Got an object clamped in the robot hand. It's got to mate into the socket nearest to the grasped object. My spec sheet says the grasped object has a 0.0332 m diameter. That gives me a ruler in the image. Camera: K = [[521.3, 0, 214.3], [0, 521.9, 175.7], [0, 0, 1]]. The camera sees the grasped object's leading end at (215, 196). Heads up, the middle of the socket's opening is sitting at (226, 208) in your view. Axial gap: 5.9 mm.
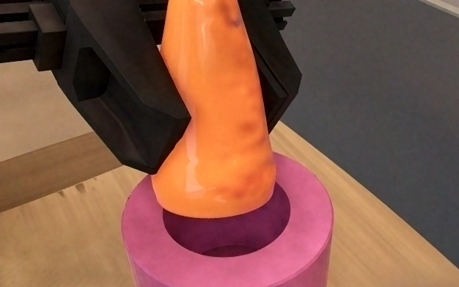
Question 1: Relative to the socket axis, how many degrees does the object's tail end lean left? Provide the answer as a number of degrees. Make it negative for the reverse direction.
-1
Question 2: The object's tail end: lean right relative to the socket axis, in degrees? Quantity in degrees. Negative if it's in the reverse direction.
1
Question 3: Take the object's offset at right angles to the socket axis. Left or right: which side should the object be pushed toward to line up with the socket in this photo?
right
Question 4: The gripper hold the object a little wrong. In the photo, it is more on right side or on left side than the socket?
Left side
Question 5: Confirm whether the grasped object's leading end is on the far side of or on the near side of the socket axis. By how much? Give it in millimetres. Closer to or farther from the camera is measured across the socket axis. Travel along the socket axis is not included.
1 mm to the near side
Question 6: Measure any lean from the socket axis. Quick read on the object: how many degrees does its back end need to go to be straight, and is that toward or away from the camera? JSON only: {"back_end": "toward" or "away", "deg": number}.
{"back_end": "toward", "deg": 19}
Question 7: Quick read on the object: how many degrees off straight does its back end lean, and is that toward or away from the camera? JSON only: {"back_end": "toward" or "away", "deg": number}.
{"back_end": "away", "deg": 19}
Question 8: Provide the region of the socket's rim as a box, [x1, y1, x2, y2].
[162, 167, 290, 257]
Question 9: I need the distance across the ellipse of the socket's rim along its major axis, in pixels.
128
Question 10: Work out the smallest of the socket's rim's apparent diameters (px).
89
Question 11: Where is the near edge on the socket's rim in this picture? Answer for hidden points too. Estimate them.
(230, 257)
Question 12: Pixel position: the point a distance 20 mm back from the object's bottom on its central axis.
(210, 125)
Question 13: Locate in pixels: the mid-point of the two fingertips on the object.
(224, 133)
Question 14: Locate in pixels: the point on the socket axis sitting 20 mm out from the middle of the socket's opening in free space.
(221, 151)
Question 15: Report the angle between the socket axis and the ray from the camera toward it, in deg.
46
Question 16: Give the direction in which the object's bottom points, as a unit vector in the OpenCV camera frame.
[0.06, 0.93, 0.36]
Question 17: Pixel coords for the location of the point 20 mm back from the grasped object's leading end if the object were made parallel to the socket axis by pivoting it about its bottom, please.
(209, 136)
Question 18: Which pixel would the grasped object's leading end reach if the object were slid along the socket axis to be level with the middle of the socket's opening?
(216, 212)
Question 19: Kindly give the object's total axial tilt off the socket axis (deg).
19
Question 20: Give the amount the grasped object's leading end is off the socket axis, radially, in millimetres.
3
